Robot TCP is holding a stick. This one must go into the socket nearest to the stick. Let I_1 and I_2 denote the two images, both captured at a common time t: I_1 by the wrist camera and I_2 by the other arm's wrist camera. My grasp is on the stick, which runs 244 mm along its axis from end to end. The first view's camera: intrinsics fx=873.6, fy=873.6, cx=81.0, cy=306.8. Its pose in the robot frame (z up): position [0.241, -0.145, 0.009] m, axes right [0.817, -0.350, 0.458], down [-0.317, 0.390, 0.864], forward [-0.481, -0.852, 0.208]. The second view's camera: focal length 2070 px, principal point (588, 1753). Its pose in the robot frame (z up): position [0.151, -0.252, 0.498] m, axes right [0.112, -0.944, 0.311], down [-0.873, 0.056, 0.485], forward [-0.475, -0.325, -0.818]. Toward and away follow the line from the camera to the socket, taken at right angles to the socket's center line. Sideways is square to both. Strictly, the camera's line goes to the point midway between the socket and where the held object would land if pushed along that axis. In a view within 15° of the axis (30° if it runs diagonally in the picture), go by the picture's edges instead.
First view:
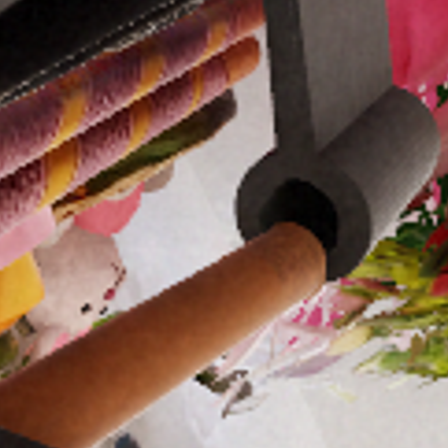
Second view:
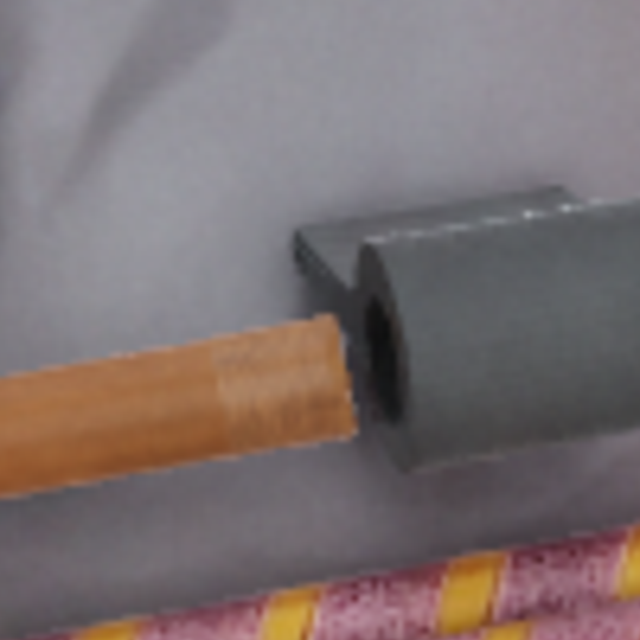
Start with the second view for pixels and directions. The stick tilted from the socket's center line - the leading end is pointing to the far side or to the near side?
near side
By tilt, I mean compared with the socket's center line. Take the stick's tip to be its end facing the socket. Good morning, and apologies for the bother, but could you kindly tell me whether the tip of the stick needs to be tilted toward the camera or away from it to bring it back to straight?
Away
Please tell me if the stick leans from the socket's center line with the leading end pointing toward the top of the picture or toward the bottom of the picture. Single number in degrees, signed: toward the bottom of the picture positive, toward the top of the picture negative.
0
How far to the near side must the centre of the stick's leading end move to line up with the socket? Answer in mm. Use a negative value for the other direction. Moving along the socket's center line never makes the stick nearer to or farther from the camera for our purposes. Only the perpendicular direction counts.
-6.7
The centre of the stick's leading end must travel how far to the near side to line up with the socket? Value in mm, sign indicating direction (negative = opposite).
-6.7
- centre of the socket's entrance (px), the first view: (299, 220)
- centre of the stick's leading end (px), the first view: (292, 261)
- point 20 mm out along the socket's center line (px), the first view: (265, 255)
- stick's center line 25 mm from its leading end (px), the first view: (240, 293)
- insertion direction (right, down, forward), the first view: [0.56, -0.46, 0.69]
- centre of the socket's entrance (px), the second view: (383, 360)
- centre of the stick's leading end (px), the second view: (347, 375)
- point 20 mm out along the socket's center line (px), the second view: (276, 379)
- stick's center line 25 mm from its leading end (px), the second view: (208, 400)
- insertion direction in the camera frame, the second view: [0.94, -0.29, 0.18]
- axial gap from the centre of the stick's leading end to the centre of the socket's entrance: 8.7 mm
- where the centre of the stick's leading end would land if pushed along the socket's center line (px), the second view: (393, 367)
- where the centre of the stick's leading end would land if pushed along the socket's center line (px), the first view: (306, 246)
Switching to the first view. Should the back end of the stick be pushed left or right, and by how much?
Right, 8°
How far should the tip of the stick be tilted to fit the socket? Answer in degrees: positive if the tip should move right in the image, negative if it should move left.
-8°
